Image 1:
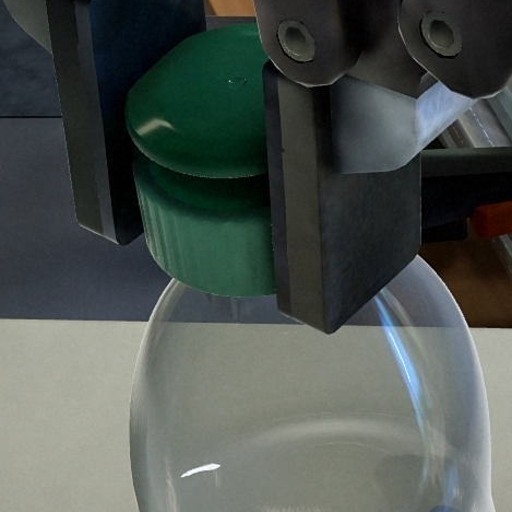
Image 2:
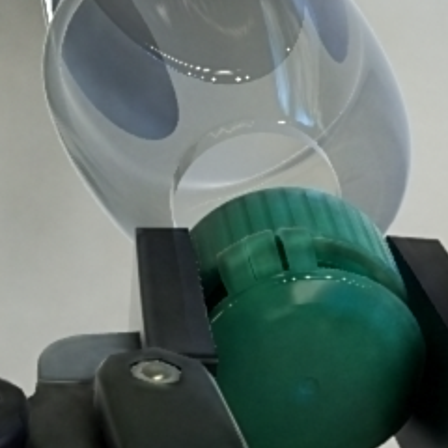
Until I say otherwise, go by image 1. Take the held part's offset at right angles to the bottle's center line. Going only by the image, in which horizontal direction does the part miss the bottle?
Leftward
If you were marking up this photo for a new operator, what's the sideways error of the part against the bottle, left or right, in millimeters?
Left, 2.4 mm
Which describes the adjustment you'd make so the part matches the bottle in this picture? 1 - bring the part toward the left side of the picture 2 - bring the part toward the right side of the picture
2
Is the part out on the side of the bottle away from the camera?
No
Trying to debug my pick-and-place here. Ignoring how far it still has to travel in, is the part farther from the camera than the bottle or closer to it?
Closer
